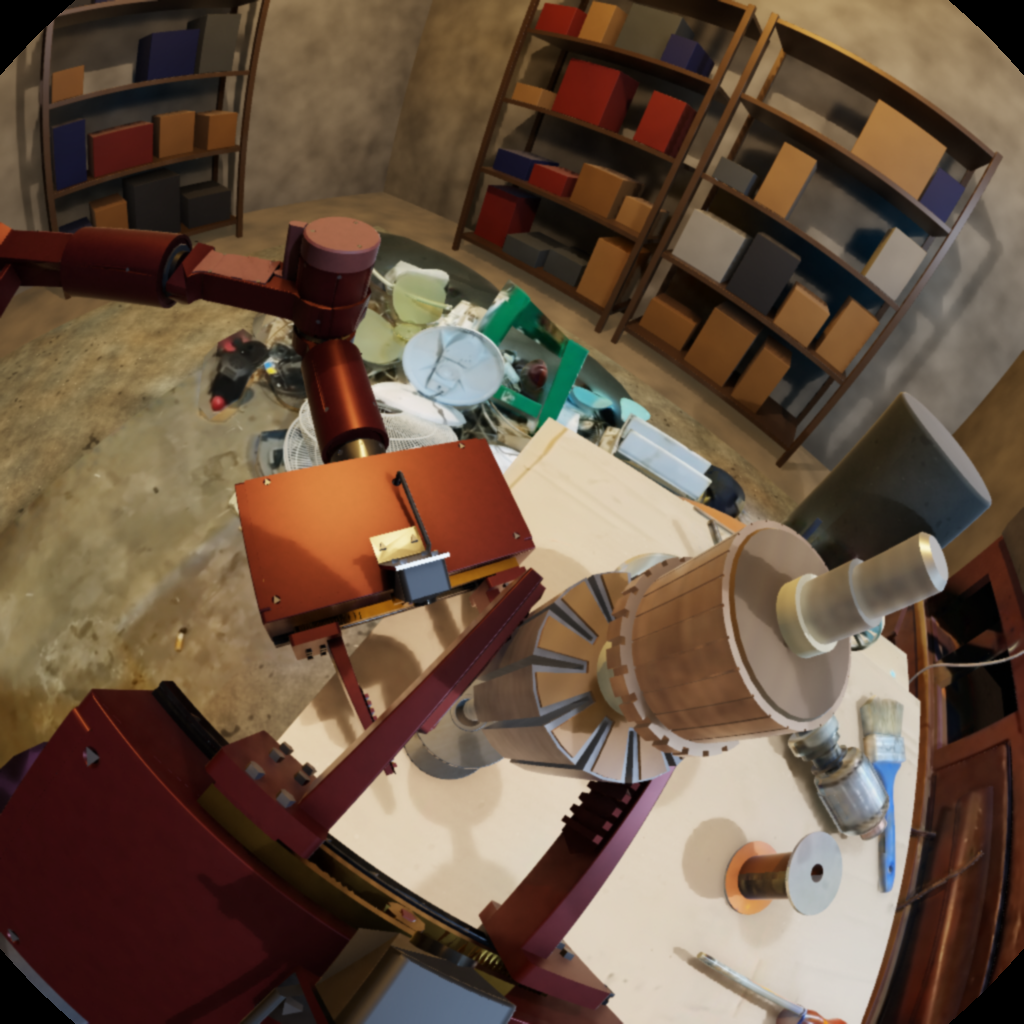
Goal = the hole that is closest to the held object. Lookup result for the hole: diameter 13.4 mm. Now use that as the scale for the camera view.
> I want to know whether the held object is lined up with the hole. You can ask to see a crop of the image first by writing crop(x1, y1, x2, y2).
crop(420, 660, 520, 760)
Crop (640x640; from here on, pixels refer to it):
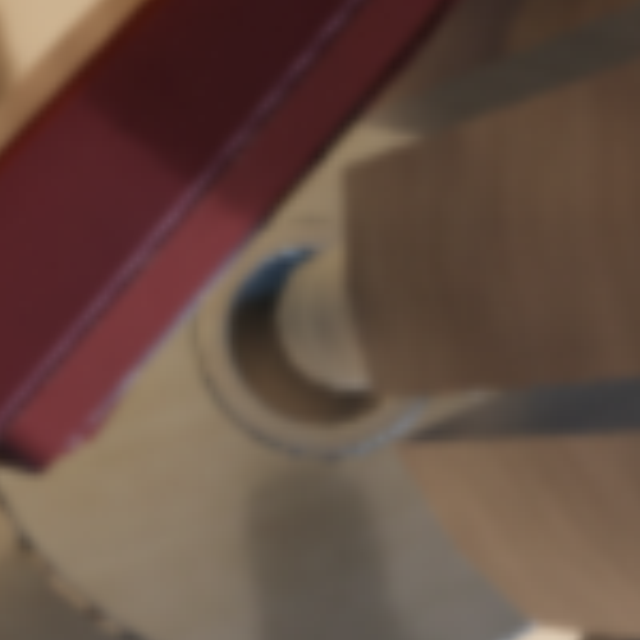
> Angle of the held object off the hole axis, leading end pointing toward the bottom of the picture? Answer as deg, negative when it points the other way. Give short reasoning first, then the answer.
Leading end at [344, 319]
50 mm back along its center line: [603, 270]
If it were straight, that would be at [546, 102]
The difference has a component of 157.9 px toward the bottom of the picture
At about 17.54 px/mm, that's 157.9 / 17.54 = 9.0 mm
Its back end leans asin(9.0 / 50) = 10° that way, so its leading end points toward the top of the picture
Answer: -10
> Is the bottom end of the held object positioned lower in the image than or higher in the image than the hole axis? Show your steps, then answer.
Leading end at [344, 319], hole at [319, 336]
Gap along the axis ≈ 20.8 mm
Pushed straight in, it lands at [283, 382]
Its miss has a component of 49.1 px toward the bottom of the picture
Scale that way ≈ 12.6 px/mm
Offset = 49.1 / 12.6 = 3.9 mm
Answer: lower
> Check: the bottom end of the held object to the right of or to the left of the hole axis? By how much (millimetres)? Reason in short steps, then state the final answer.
Leading end at [344, 319], hole at [319, 336]
Gap along the axis ≈ 20.8 mm
Pushed straight in, it lands at [283, 382]
Its miss has a component of 33.8 px left
Scale that way ≈ 13.15 px/mm
Offset = 33.8 / 13.15 = 2.6 mm
Answer: left, 2.6 mm
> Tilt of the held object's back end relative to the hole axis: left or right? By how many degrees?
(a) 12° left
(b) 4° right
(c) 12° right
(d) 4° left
b
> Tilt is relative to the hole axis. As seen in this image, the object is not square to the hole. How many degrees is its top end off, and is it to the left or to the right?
4 degrees, to the right
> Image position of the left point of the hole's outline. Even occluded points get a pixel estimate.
[229, 327]
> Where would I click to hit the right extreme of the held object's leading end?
[413, 325]
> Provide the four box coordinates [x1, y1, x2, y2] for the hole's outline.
[230, 251, 407, 422]
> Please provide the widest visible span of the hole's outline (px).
183 px
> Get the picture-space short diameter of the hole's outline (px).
168 px
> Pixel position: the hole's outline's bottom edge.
[316, 423]
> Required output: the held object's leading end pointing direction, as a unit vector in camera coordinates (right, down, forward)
[-0.35, 0.44, 0.83]
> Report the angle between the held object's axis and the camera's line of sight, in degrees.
16°
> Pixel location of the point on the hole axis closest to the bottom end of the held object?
[382, 269]
